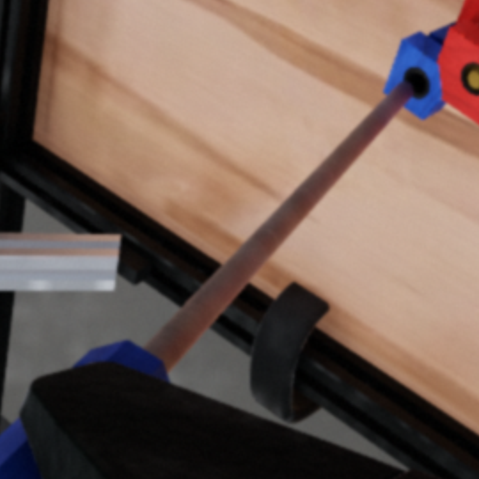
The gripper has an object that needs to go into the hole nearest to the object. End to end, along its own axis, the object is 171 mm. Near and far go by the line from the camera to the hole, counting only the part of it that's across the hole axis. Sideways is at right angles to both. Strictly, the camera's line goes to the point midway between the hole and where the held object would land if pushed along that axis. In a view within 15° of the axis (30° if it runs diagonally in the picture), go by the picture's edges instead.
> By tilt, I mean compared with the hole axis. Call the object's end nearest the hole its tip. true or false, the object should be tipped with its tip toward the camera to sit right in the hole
true
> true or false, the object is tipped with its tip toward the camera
false
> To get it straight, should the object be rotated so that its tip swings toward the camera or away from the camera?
Toward the camera
